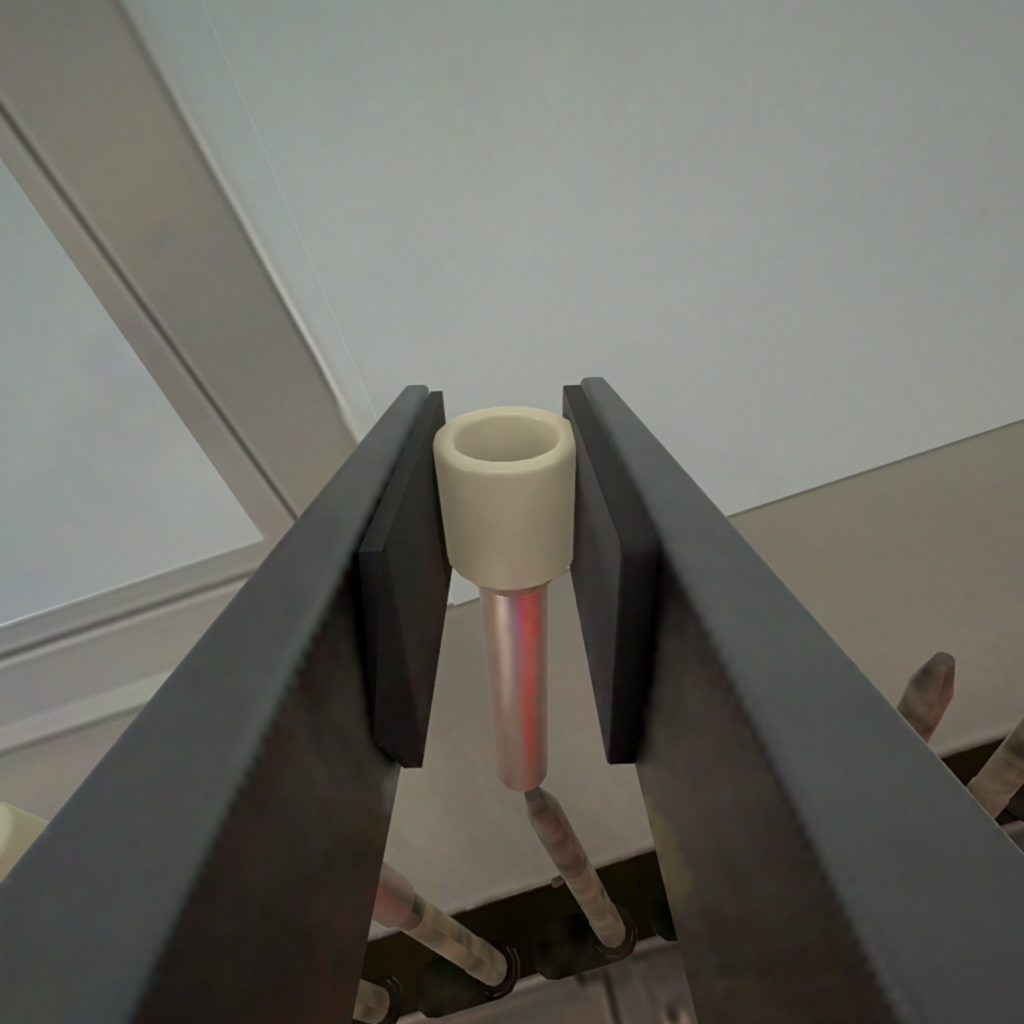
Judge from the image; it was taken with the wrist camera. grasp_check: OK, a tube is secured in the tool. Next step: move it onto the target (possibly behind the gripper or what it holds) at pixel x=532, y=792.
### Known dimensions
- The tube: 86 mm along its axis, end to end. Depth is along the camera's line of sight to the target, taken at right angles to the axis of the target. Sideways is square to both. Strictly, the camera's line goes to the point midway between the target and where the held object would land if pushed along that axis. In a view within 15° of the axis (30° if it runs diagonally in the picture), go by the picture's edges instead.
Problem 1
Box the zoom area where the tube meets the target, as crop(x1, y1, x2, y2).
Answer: crop(440, 680, 600, 840)
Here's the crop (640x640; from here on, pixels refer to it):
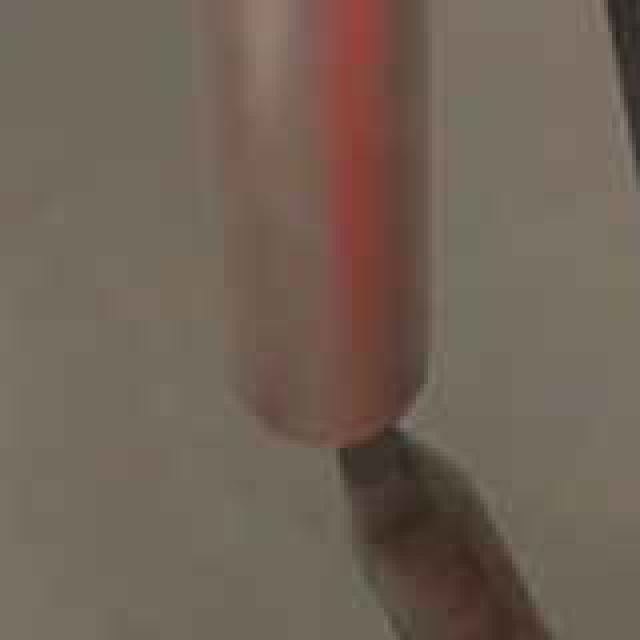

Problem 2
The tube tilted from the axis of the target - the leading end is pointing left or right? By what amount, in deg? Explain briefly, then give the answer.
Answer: Leading end at (328, 345)
20 mm back along its center line: (318, 138)
If it were straight, that would be at (238, 186)
The difference has a component of 92.7 px right
At about 19.09 px/mm, that's 92.7 / 19.09 = 4.9 mm
Its back end leans asin(4.9 / 20) = 14° that way, so its leading end points left
Answer: left, 14°

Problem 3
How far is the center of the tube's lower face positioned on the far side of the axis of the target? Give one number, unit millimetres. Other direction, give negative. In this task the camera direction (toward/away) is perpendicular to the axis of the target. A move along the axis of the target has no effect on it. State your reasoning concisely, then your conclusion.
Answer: Leading end at (328, 345), target at (370, 449)
Gap along the axis ≈ 5.6 mm
Pushed straight on, it lands at (349, 384)
Its miss has a component of 64.6 px away from the camera
Scale that way ≈ 16.55 px/mm
Offset = 64.6 / 16.55 = 3.9 mm
Answer: 3.9

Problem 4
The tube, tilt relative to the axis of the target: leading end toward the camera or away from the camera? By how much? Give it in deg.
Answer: 0°
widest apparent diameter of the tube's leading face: 205 px
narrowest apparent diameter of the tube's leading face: 193 px
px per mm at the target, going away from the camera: 17.0
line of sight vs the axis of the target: 24°
